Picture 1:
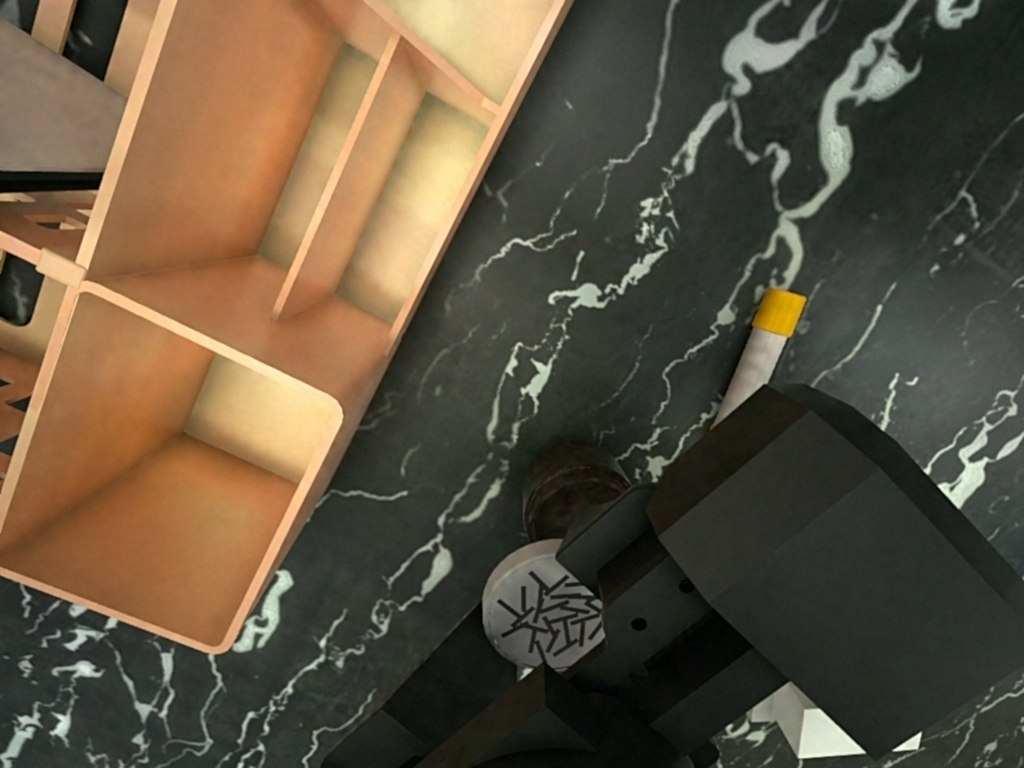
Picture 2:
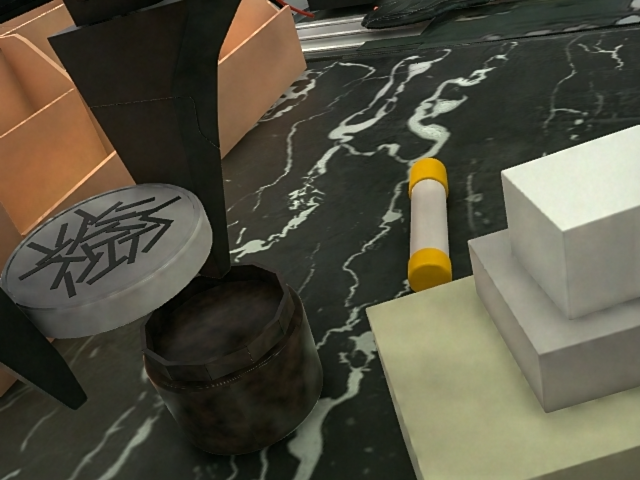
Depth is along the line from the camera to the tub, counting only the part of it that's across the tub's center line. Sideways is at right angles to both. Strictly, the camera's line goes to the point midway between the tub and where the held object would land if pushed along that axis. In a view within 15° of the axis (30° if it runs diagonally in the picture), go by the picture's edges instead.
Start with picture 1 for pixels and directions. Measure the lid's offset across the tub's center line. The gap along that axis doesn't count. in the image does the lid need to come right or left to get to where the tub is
right
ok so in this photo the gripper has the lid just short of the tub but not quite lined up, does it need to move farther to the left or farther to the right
farther to the right
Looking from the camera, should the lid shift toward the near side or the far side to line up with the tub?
Near side
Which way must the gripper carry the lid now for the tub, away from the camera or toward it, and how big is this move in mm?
Toward the camera, 6.4 mm.
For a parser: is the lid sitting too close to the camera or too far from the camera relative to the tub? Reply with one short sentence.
It is too far from the camera.
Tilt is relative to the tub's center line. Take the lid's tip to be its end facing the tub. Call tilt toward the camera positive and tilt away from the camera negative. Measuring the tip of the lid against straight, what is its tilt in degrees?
+3°
